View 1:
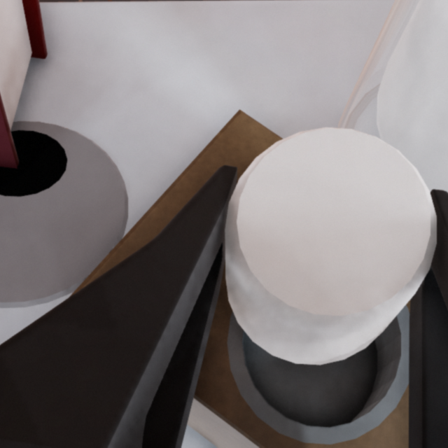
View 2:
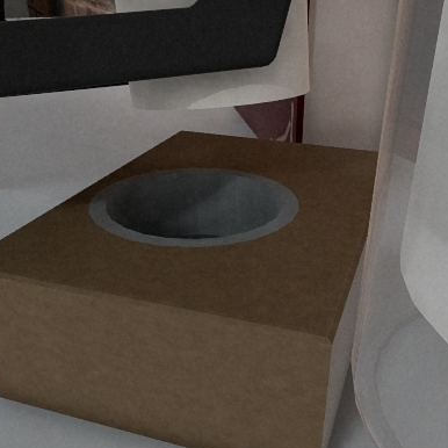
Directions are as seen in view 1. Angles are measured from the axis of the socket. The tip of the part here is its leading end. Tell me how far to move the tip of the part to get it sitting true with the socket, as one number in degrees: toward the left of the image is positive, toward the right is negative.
8°

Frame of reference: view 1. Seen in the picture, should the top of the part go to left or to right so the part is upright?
right

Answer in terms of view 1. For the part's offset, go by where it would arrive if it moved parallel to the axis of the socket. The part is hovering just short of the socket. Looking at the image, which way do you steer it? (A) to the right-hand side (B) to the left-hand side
A

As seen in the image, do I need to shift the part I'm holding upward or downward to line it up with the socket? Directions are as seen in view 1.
downward

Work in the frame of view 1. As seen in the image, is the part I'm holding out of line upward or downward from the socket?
upward

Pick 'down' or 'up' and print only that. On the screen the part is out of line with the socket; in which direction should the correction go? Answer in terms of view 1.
down

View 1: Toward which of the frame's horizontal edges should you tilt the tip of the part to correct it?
Toward the bottom edge

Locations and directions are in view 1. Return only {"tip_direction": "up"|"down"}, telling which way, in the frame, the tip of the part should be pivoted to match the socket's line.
{"tip_direction": "down"}
